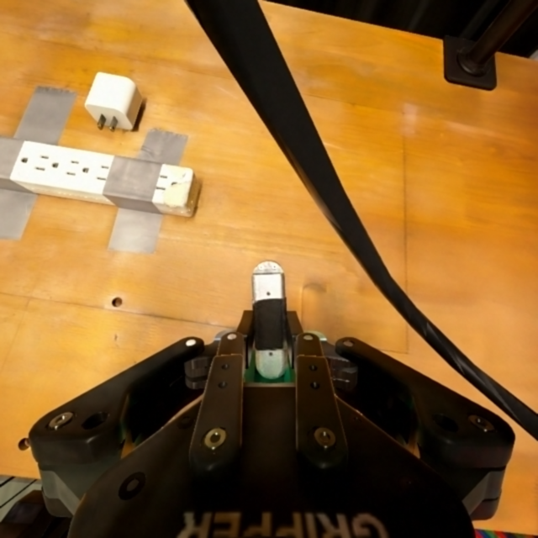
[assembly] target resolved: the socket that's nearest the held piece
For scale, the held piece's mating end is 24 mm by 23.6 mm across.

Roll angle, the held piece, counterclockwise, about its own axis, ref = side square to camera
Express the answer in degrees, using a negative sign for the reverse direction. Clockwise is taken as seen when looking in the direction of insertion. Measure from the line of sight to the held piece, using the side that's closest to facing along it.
-1.3

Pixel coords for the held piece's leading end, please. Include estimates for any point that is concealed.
[272, 370]

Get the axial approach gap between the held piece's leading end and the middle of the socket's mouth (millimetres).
4

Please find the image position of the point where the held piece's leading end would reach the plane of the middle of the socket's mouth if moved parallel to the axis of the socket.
[271, 374]

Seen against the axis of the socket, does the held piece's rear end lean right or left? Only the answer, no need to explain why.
left

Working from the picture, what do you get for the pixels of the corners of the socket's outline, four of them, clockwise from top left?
[256, 356], [288, 360], [291, 390], [253, 384]

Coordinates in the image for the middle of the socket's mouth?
[272, 371]

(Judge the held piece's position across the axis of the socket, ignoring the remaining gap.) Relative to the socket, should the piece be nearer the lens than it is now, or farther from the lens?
Farther

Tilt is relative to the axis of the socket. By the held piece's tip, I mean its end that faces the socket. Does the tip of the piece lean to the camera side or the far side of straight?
It leans to the camera side, by 10.4°.

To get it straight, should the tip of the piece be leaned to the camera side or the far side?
Lean it 10.4° to the far side.

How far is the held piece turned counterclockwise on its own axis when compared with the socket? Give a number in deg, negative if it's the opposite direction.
-0.7

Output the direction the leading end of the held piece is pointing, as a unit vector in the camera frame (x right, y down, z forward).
[0.04, 0.99, 0.14]

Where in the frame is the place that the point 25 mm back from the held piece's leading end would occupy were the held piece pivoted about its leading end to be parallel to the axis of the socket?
[277, 345]
